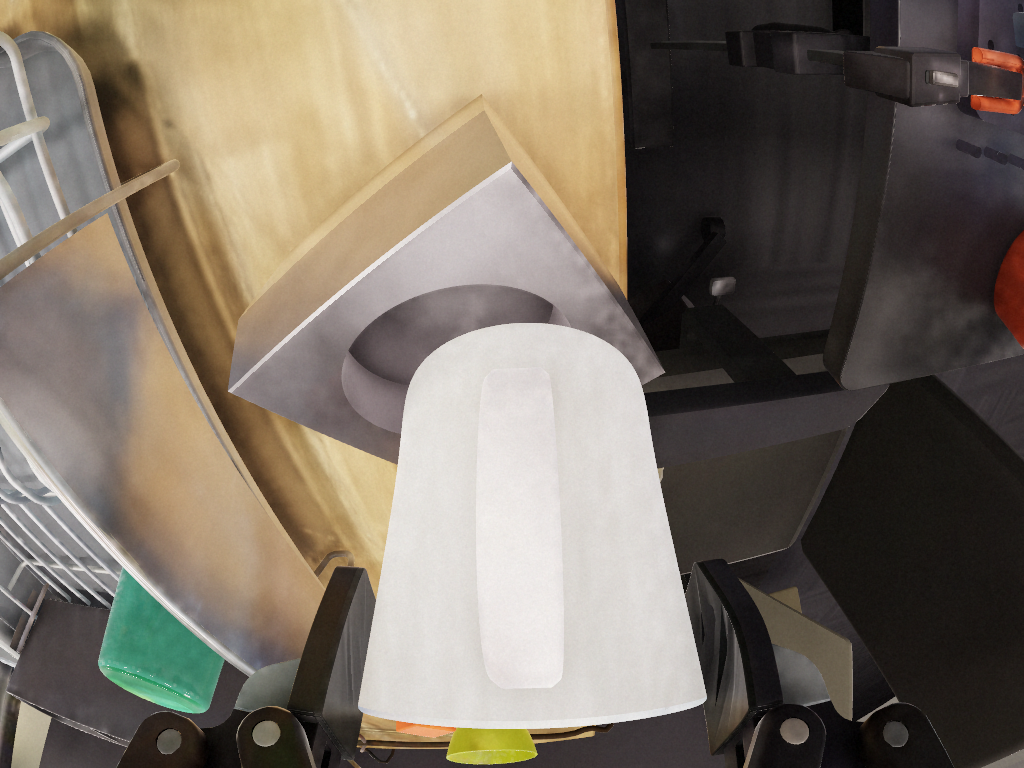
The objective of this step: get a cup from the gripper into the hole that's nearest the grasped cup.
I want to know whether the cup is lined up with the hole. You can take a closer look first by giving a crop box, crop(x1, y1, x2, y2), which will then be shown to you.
crop(130, 138, 760, 768)
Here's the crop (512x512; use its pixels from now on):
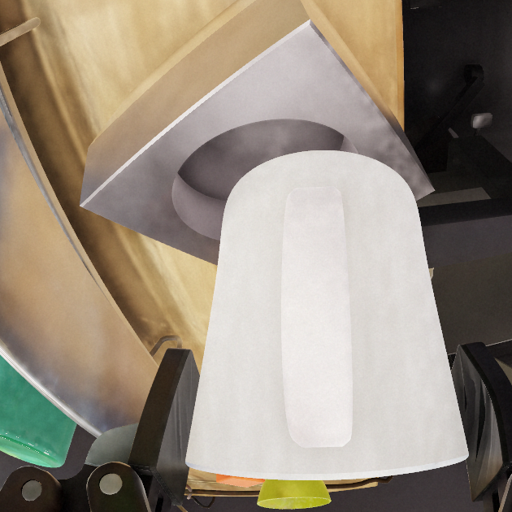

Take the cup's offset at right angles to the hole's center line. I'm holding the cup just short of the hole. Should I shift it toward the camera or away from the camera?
I should shift it toward the camera.

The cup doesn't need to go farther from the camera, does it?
No, it doesn't.

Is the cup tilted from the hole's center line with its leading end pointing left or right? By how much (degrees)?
right, 13°

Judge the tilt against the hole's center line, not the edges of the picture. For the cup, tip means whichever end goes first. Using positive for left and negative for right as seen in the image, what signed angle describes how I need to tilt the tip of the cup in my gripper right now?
13°

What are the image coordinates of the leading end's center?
(320, 208)

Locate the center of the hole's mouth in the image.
(269, 191)

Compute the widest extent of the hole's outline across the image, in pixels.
192 px

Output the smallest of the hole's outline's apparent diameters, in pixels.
120 px

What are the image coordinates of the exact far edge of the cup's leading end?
(327, 250)

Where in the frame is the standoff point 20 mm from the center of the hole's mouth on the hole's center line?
(280, 240)

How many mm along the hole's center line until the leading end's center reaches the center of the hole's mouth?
9.3 mm

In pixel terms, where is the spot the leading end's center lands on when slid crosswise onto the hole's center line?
(274, 213)

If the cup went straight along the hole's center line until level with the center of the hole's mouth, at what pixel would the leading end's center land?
(314, 187)

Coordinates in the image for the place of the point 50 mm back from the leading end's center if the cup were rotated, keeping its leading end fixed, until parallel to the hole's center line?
(363, 347)
